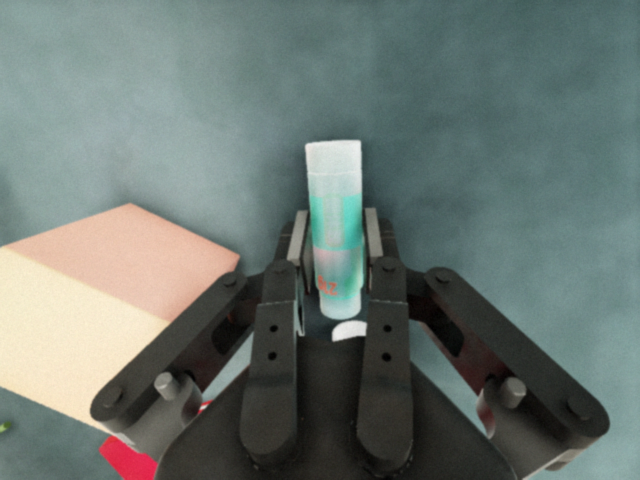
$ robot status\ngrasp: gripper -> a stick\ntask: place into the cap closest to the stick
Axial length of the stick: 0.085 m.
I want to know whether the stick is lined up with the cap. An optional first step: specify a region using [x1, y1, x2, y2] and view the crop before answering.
[240, 170, 460, 390]
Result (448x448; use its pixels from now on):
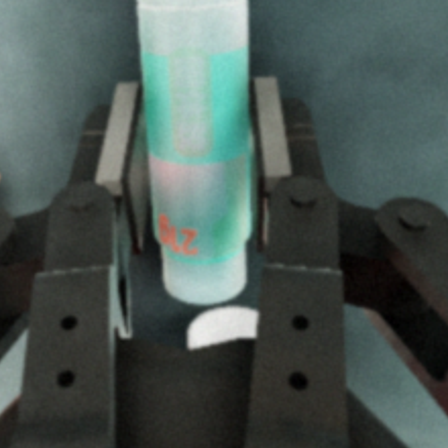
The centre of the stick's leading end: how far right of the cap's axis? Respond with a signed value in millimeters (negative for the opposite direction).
-6.6
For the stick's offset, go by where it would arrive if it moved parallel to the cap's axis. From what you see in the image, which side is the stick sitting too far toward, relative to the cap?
The left
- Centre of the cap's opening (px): [232, 331]
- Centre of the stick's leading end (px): [204, 281]
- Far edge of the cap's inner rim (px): [230, 309]
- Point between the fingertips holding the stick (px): [197, 127]
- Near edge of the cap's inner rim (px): [234, 357]
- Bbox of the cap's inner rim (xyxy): [192, 309, 271, 356]
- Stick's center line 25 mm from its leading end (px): [200, 195]
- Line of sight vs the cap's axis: 54°
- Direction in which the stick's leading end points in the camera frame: [0.06, 0.94, 0.35]
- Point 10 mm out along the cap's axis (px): [230, 300]
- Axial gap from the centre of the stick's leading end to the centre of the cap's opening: 17.5 mm
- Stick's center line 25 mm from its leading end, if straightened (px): [199, 194]
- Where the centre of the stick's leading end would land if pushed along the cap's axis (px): [208, 337]
